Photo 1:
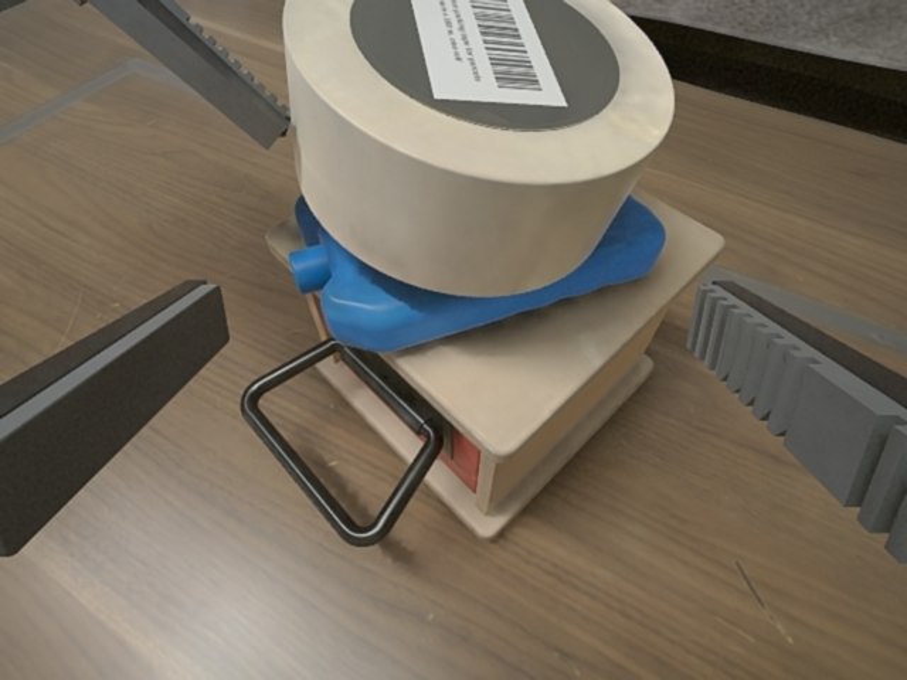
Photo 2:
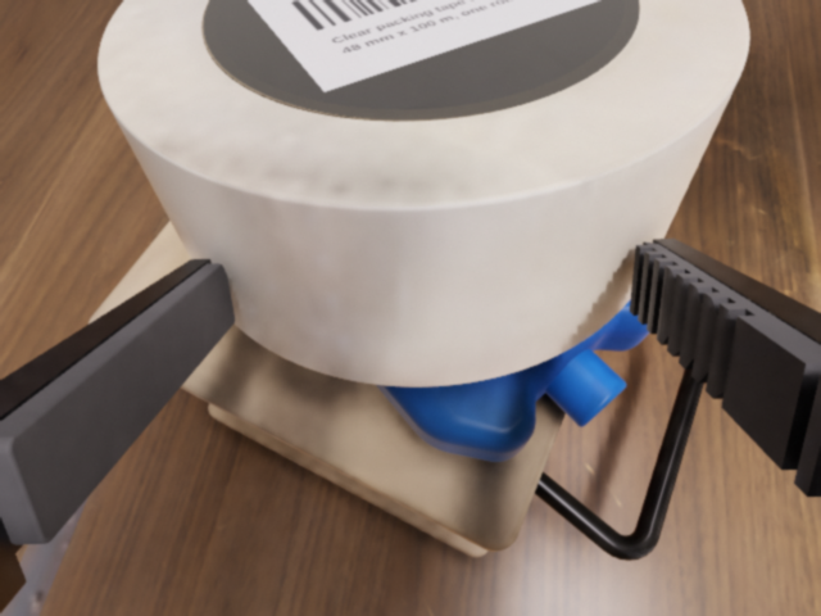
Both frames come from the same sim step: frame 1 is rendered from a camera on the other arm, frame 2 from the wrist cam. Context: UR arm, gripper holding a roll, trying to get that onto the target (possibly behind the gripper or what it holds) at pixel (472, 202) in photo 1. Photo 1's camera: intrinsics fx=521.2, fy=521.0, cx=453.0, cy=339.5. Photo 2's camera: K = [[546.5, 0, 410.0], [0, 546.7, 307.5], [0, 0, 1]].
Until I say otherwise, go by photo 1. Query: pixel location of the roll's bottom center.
(458, 166)
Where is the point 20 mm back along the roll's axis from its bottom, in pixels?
(469, 120)
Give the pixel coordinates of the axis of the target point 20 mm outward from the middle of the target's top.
(474, 159)
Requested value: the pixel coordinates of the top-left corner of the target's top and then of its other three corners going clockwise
(292, 179), (572, 117), (667, 227), (335, 321)
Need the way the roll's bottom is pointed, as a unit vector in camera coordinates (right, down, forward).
[-0.18, 0.51, 0.84]
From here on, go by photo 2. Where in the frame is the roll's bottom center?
(423, 189)
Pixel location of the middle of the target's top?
(424, 204)
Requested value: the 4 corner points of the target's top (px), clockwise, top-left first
(200, 146), (390, 33), (690, 274), (476, 465)
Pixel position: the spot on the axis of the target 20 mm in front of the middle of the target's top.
(423, 158)
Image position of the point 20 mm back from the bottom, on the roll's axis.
(421, 123)
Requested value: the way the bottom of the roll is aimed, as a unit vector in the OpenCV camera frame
[0.04, 0.60, 0.80]
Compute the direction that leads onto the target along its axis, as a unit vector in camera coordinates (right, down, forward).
[0.04, 0.44, 0.90]
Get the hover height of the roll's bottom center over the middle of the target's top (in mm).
15.1
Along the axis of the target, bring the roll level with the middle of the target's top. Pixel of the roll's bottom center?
(424, 222)
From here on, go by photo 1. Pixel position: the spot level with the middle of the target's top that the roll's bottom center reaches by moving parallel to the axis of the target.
(457, 198)
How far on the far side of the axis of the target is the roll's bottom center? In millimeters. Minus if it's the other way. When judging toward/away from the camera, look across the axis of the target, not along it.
2.0
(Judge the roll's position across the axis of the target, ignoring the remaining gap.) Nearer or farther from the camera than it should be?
farther
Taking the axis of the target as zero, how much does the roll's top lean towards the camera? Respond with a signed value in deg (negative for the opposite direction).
3
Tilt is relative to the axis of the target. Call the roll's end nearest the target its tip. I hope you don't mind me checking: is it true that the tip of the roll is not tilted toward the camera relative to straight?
Yes
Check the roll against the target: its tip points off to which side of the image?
Left
